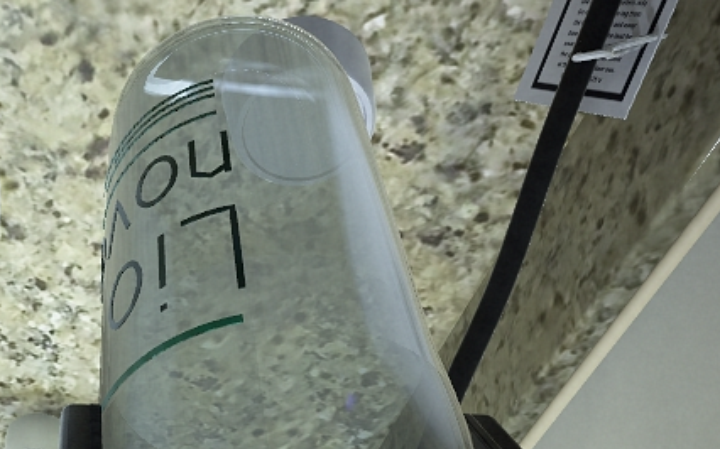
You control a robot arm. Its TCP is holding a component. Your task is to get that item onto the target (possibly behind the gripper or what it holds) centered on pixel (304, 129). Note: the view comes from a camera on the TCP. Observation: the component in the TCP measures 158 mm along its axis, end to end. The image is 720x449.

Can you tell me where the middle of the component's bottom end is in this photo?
(232, 124)
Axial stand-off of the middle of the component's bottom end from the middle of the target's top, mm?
3.7 mm
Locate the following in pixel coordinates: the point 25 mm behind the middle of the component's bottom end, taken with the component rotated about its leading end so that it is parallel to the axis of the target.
(239, 187)
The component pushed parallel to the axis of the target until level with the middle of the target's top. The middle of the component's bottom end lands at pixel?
(231, 116)
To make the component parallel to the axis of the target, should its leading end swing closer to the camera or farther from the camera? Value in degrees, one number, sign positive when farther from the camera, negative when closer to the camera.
1
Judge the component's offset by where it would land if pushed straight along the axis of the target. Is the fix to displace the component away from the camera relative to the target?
Yes
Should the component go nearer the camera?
No
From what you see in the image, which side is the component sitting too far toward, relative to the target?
The left
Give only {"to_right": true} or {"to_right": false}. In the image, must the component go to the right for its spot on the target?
{"to_right": true}
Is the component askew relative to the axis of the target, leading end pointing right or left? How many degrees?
1° left
